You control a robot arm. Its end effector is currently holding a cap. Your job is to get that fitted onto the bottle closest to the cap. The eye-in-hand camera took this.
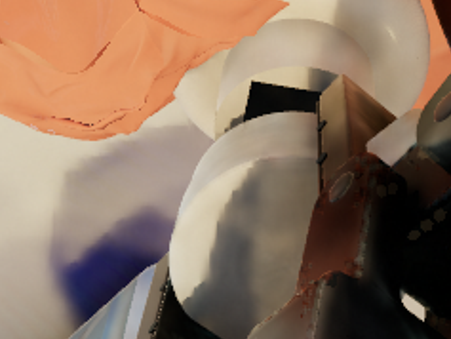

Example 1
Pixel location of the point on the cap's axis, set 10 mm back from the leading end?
(293, 237)

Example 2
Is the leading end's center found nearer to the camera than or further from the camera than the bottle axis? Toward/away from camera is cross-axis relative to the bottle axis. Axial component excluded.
Further

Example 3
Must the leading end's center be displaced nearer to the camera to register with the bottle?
Yes

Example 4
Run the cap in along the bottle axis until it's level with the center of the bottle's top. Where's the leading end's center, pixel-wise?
(295, 163)

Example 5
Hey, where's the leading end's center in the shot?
(294, 208)

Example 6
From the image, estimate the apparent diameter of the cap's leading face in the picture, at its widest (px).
211

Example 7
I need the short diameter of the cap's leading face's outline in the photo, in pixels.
184

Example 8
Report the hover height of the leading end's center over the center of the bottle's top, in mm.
12.4

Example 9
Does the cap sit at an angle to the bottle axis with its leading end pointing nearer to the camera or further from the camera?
Further

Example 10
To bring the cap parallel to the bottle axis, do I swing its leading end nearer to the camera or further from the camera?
Nearer

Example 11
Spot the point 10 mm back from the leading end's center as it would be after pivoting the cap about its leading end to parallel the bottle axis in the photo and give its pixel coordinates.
(293, 248)
